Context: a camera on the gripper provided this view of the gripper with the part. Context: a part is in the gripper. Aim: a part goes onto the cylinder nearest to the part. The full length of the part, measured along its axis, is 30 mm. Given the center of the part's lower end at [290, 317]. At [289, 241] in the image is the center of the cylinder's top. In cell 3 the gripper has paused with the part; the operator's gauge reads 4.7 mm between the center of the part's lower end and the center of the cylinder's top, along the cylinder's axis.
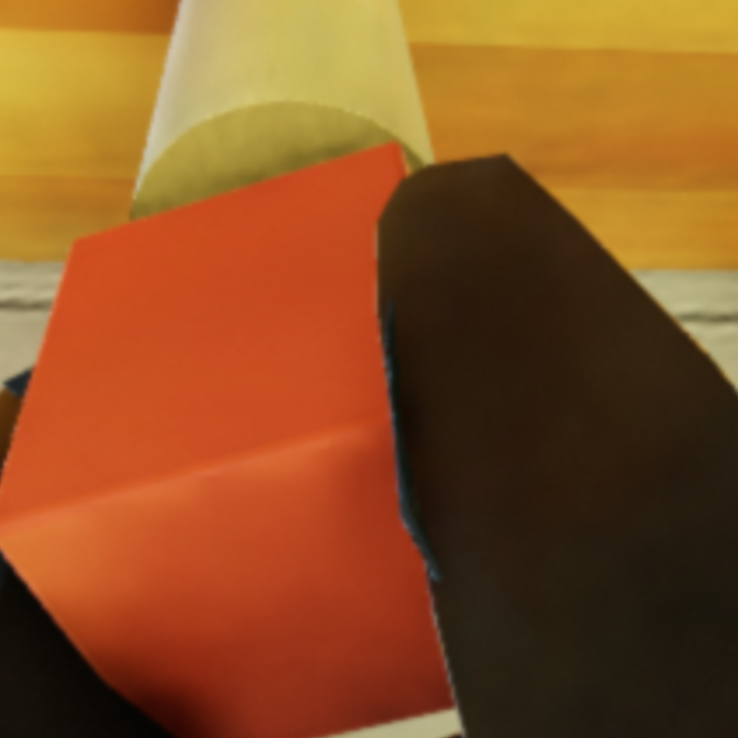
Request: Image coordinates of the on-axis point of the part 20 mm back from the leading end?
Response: [290, 490]

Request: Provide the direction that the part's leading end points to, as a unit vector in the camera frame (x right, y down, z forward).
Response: [-0.03, -0.53, 0.85]

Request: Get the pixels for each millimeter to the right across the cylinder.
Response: 10.9

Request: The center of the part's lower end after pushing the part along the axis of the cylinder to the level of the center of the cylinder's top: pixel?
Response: [290, 285]

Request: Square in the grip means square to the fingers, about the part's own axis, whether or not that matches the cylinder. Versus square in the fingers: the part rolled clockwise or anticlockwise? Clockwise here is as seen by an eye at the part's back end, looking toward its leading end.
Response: Clockwise

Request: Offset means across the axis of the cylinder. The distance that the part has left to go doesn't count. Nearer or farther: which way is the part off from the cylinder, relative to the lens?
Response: Farther

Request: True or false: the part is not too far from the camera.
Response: False

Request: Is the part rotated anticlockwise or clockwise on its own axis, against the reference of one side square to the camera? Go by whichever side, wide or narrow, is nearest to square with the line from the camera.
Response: Anticlockwise
